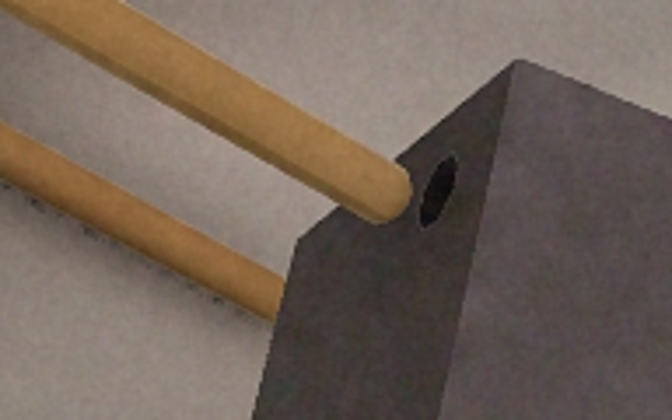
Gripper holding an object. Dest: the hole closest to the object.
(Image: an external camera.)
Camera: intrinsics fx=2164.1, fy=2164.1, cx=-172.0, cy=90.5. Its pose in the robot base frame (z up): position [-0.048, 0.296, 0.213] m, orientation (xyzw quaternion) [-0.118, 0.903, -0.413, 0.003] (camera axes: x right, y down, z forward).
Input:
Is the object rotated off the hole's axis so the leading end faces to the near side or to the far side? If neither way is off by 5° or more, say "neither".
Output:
neither

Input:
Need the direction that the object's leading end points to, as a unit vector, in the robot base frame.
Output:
[-0.94, 0.10, -0.32]

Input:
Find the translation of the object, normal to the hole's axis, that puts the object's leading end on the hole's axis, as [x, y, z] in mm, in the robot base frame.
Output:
[0.0, -3.0, 0.0]

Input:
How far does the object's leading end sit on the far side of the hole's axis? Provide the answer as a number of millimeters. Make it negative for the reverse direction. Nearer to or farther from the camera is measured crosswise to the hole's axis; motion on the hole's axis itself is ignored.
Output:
-2.4

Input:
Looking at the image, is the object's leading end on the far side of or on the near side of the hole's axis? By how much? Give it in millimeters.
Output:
near side, 2.4 mm

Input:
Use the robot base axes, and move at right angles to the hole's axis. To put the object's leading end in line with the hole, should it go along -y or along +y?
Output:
-y

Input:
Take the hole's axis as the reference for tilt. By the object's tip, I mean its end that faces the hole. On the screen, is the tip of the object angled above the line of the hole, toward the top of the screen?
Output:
No

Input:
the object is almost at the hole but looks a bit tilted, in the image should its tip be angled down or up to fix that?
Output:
its tip should be angled up.

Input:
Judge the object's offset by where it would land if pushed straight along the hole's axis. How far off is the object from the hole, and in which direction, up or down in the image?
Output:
1.9 mm down

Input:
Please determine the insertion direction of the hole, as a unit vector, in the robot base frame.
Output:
[-0.98, 0.00, -0.22]

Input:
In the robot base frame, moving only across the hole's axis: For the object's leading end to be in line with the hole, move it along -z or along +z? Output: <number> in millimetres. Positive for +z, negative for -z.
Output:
0.0

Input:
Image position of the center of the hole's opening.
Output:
[437, 191]

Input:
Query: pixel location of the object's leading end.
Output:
[401, 203]

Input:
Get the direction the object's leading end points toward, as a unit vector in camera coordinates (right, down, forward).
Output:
[0.86, 0.50, 0.04]

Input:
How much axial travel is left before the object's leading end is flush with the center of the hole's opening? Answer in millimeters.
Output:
3.0 mm

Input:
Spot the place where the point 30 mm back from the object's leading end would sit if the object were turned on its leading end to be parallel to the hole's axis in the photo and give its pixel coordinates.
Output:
[41, 58]

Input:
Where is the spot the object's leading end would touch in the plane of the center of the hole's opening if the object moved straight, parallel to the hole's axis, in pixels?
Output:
[437, 218]
